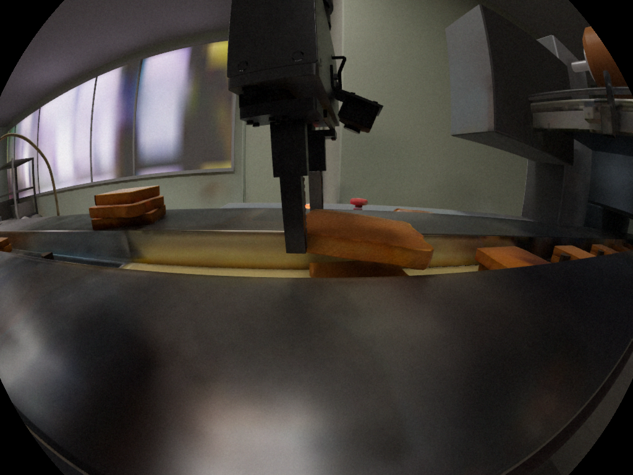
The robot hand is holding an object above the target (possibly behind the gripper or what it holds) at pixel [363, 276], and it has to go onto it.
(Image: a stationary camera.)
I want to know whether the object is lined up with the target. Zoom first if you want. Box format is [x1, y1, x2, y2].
[250, 120, 500, 370]
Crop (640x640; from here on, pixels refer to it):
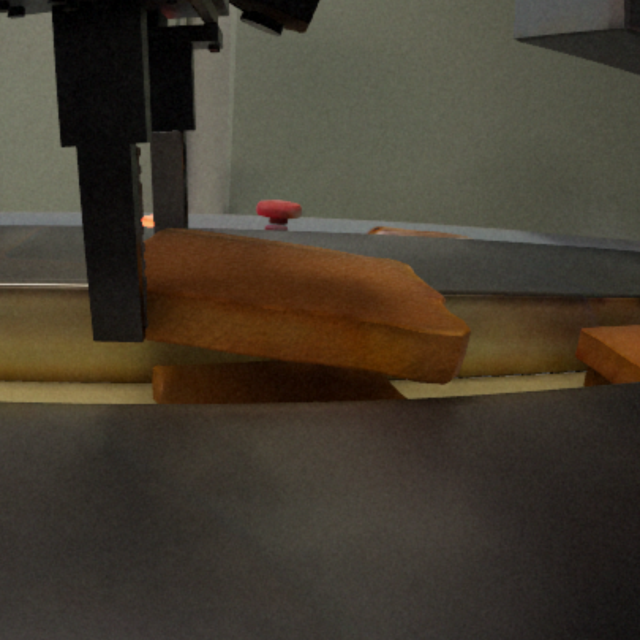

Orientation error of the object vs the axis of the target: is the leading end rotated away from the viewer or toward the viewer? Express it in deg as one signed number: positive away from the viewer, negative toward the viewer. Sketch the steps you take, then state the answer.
Leading end at x=283, y=313
10 mm back along its center line: x=288, y=280
If it were straight, that would be at x=286, y=280
The difference has a component of 0.1 px toward the viewer
At about 0.89 px/mm, that's 0.1 / 0.89 = 0.1 mm
Its top leans asin(0.1 / 10) = 1° that way, so its leading end points away from the viewer
=> 1

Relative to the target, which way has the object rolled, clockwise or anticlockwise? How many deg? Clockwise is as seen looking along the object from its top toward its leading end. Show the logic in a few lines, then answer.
Across its leading end, its midline runs from x=131, y=290 to x=434, y=336
Matched to the target, that would run from x=125, y=305 to x=419, y=319
So it's rolled about 18° clockwise
=> 18° clockwise

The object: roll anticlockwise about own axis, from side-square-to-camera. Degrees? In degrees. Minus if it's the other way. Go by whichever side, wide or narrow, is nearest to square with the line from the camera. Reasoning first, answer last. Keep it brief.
Across its leading end, its midline runs from x=131, y=290 to x=434, y=336
Square to the camera, that would run from x=131, y=289 to x=435, y=337
So it's rolled about 1° anticlockwise
=> 1

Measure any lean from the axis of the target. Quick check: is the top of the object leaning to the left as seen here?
No.

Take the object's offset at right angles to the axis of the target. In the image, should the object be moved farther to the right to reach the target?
Yes

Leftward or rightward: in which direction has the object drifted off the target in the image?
Leftward
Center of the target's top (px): x=290, y=400
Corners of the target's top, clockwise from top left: x=148, y=360, x=366, y=355, x=459, y=445, x=170, y=468
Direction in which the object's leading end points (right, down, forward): [-0.09, 0.94, 0.32]
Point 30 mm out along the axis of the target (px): x=300, y=308

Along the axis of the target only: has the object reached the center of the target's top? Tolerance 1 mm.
No
